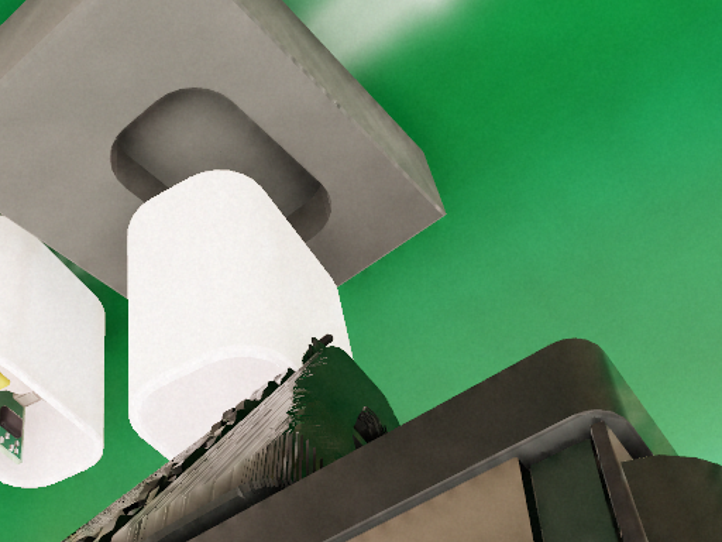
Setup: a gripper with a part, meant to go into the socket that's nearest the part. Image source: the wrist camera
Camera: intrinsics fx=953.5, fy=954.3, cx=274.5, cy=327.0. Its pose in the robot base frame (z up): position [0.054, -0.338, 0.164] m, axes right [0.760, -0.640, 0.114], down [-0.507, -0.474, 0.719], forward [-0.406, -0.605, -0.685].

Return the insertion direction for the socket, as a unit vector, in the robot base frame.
[0.00, 0.00, -1.00]
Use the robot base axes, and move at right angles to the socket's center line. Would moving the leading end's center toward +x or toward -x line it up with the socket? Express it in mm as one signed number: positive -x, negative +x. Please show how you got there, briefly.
Move to the right ≈ -0.4 mm, along [0.80, -0.59, 0.00]
Move away from the viewer ≈ -6.2 mm, along [-0.59, -0.80, 0.00]
x: -0.4 × 0.8 + -6.2 × -0.59 = 3.3 mm
Answer: -3.3
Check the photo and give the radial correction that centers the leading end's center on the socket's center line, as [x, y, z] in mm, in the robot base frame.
[3.4, 5.2, 0.0]
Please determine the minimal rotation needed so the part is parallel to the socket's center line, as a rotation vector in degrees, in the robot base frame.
[0, 0, 0]
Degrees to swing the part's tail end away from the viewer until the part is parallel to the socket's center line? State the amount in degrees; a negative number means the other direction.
0
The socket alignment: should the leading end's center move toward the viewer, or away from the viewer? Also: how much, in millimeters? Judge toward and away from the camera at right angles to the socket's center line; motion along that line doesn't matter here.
toward, 6.2 mm
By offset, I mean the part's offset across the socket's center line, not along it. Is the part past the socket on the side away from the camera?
Yes
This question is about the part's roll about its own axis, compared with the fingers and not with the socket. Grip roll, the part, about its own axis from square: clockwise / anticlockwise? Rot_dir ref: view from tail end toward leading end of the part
clockwise
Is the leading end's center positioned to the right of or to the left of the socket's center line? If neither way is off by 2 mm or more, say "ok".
ok
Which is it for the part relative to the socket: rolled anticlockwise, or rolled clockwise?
clockwise
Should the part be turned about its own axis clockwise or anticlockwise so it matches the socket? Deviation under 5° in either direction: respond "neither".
anticlockwise
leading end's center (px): [237, 264]
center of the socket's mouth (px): [225, 186]
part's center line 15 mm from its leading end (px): [244, 321]
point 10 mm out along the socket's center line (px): [229, 219]
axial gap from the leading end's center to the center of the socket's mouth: 15.7 mm
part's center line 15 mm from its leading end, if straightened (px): [244, 321]
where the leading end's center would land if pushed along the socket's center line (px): [230, 210]
